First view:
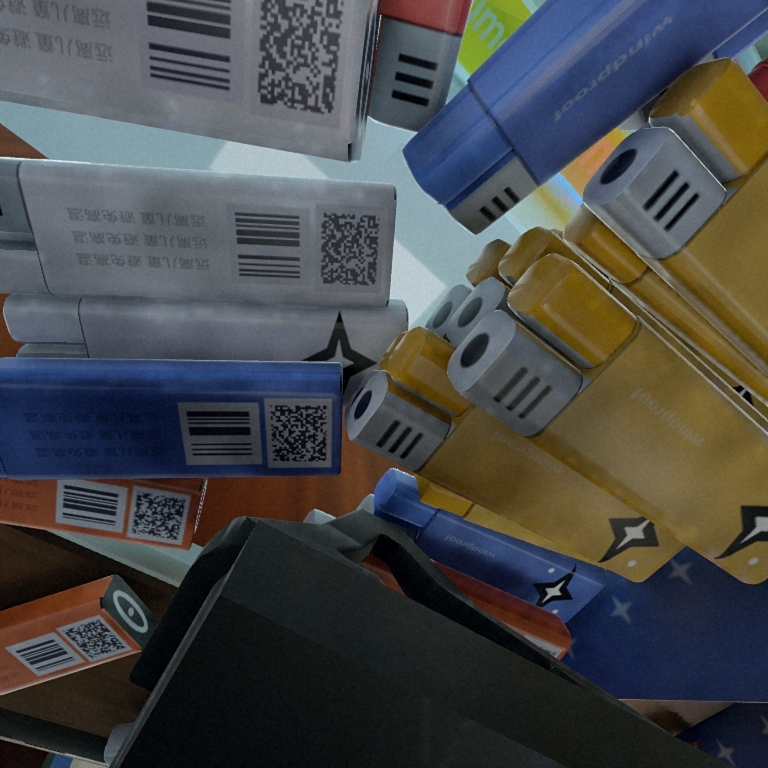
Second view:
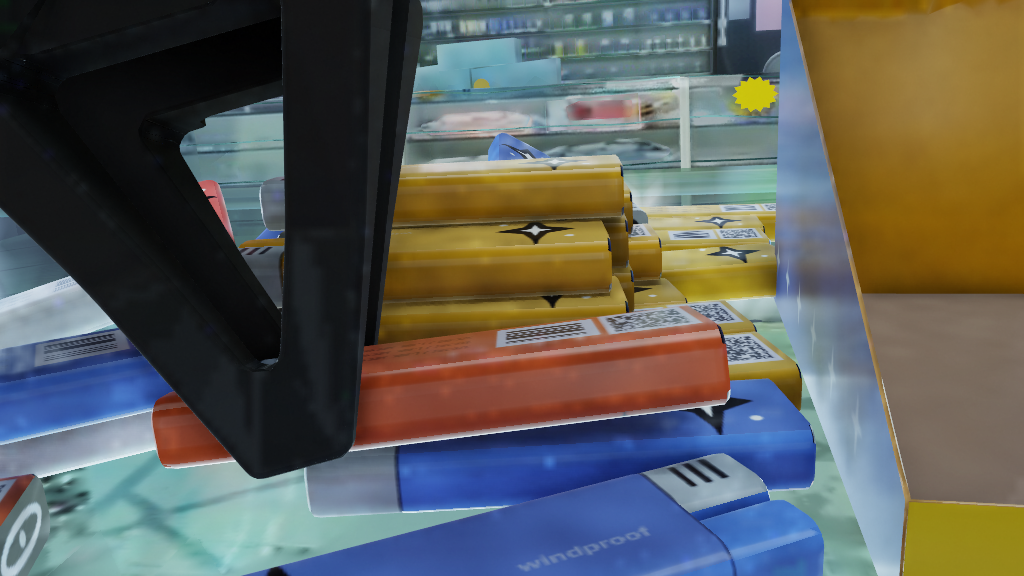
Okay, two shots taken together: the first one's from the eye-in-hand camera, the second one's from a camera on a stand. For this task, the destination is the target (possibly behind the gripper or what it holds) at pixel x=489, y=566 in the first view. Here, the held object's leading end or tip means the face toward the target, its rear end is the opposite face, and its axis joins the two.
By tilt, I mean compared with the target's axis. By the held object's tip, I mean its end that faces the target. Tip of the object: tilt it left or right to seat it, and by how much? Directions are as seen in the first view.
Right by 4°
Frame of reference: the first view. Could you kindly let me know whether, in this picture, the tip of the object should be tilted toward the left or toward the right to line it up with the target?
The tip should be tilted toward the right.
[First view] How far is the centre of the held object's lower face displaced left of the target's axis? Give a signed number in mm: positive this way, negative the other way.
21.2
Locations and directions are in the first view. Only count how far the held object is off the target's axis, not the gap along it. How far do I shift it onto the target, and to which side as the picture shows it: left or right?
21.2 mm to the right
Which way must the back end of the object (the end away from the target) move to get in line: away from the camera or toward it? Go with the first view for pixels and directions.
Away from the camera
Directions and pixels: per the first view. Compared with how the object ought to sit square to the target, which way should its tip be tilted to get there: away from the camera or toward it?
Toward it
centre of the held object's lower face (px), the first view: [421, 593]
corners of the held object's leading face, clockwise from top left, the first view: [312, 503], [554, 610], [510, 667], [270, 573]
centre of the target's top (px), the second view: [554, 412]
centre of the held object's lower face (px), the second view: [449, 421]
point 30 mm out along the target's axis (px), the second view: [546, 242]
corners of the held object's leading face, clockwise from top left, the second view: [156, 480], [216, 432], [694, 372], [732, 408]
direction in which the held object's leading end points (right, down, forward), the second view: [0.13, 0.99, 0.11]
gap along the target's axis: 5.3 mm
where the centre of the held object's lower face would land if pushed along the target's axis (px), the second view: [452, 452]
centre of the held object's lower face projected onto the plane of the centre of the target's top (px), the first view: [418, 578]
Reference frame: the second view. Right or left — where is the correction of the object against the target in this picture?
Right
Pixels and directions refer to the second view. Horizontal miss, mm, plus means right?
-17.2 mm
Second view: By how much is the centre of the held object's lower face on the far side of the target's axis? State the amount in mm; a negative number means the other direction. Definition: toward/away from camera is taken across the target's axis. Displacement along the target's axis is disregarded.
-12.9
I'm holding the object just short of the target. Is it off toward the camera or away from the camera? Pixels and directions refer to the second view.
It's off toward the camera.
